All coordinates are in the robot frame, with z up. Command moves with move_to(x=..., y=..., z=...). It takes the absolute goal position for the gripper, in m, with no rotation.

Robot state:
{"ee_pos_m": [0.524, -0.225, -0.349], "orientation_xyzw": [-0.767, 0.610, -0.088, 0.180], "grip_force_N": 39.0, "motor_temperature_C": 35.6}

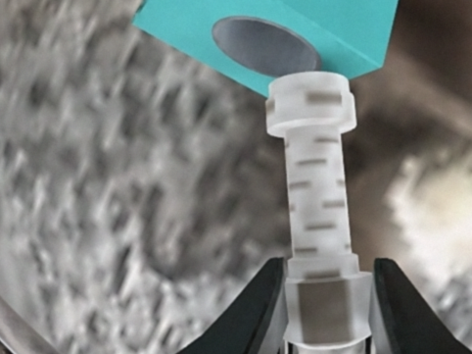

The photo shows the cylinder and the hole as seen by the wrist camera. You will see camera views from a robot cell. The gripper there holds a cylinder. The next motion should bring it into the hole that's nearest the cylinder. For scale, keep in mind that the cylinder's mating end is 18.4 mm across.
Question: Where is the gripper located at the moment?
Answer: [0.524, -0.225, -0.349]
